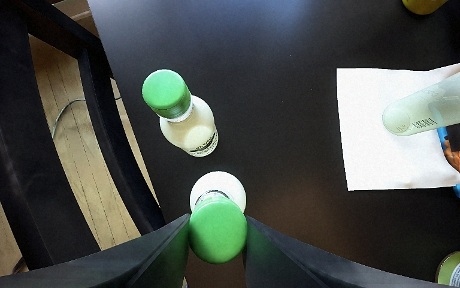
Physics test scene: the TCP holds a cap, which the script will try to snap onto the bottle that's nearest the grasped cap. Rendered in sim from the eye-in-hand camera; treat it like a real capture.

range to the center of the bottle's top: 11.9 cm
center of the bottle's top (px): (211, 213)
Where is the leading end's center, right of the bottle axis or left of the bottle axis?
right
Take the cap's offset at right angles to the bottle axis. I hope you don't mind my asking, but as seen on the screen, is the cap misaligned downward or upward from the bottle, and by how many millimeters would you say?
Downward, 2.8 mm
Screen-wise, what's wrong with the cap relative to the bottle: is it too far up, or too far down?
It's too far down on the screen.
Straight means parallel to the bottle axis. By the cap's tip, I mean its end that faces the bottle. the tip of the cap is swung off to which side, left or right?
left
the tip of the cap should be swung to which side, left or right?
right
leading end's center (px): (217, 223)
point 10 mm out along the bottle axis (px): (210, 216)
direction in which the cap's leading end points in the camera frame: [-0.09, 0.15, 0.99]
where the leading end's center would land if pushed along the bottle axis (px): (218, 218)
